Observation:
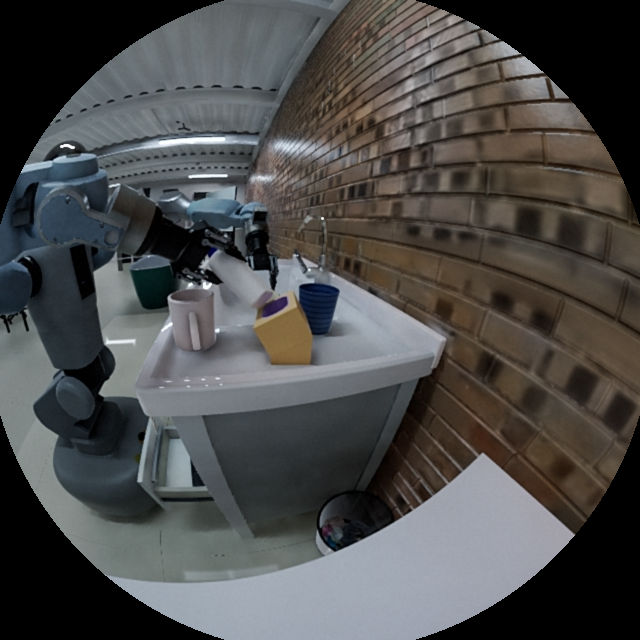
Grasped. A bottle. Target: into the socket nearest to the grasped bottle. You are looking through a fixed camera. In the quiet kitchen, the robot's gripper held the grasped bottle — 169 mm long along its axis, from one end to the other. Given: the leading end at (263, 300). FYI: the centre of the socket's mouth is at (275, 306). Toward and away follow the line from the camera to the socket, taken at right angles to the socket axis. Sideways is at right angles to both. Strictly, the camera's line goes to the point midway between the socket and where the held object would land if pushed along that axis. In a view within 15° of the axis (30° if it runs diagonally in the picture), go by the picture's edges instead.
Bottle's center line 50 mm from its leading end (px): (243, 280)
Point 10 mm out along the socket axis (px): (272, 301)
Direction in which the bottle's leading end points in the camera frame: [0.72, 0.69, 0.03]
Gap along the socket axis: 15.8 mm
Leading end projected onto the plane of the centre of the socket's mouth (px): (267, 308)
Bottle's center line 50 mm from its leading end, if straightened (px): (249, 274)
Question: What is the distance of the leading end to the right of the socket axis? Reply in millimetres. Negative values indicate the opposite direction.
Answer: -12.8
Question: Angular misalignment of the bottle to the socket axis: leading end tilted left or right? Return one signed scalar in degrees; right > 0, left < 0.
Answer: 16
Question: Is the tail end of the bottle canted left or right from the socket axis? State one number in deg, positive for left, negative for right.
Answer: 16
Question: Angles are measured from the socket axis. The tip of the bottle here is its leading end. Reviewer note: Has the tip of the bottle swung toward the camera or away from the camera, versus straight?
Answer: The tip has swung 24° toward the camera.
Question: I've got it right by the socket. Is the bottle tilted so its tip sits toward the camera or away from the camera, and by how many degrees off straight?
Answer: Tip toward the camera, 24°
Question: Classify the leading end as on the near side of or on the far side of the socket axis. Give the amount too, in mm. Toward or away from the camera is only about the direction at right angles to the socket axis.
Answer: Can't tell exactly from this view: probably between 2.0 mm to the near side and 25.0 mm to the far side. I'd look again from closer, or from another side.
